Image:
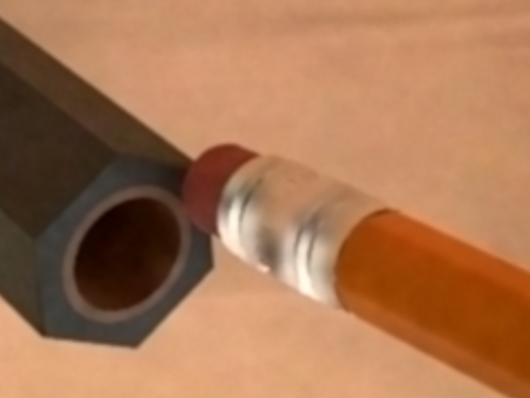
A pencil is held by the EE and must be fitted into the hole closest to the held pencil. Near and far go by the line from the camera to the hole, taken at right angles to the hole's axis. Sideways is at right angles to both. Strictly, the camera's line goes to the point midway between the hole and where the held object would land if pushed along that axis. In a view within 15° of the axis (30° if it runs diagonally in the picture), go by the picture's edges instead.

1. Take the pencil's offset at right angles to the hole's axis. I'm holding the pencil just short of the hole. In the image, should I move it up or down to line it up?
down

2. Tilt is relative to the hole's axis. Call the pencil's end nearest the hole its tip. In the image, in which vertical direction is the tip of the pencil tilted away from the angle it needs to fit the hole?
Down

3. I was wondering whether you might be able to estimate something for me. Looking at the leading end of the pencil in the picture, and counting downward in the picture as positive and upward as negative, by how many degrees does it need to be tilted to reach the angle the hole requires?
-6.8°

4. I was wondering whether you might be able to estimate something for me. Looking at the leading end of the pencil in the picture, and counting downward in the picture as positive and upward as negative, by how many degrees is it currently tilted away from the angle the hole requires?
+6.8°

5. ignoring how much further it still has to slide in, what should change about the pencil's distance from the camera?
make it closer

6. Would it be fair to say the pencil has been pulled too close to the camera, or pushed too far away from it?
pushed

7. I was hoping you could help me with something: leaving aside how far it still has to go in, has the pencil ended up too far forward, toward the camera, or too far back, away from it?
back
